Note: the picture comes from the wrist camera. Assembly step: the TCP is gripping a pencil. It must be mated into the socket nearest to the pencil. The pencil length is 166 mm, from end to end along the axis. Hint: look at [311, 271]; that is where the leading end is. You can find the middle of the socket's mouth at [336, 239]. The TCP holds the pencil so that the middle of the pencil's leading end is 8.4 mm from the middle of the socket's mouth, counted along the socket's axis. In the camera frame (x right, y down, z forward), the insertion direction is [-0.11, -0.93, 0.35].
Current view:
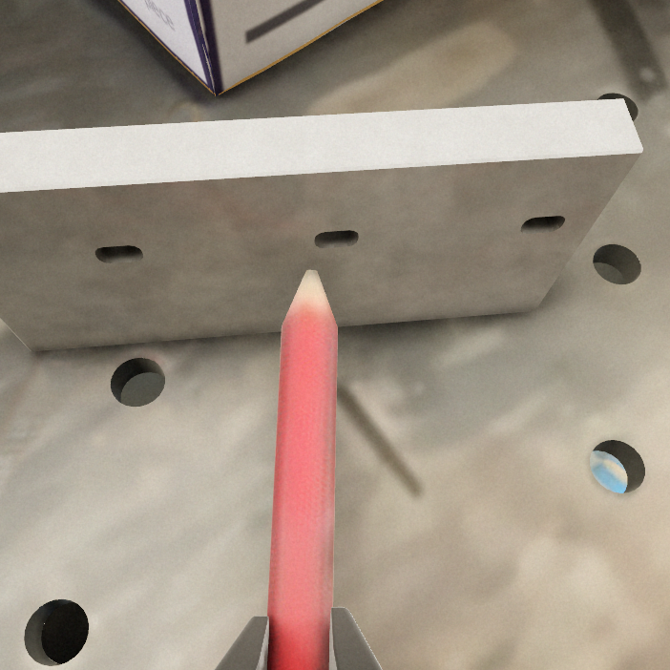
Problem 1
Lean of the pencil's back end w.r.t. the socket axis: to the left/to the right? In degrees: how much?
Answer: 7.7° left

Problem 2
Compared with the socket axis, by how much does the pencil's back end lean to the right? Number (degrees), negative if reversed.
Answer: -7.7

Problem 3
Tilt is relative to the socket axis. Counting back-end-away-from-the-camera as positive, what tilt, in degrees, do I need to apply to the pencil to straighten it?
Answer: -1.9 degrees

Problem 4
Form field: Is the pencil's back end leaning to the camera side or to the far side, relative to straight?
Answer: The back end leans 1.9° to the far side.
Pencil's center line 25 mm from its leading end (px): [308, 368]
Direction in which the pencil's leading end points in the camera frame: [0.02, -0.95, 0.31]
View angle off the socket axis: 52.0°
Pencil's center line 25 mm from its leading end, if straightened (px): [323, 366]
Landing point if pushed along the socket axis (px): [308, 242]
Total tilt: 7.9°
